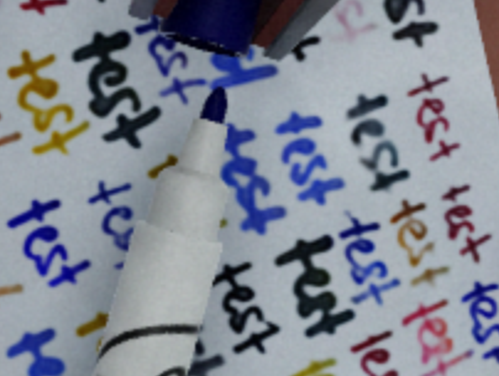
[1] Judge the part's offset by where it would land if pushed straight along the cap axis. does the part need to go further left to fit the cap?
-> yes

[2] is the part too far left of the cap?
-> no

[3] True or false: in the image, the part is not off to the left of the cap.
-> True
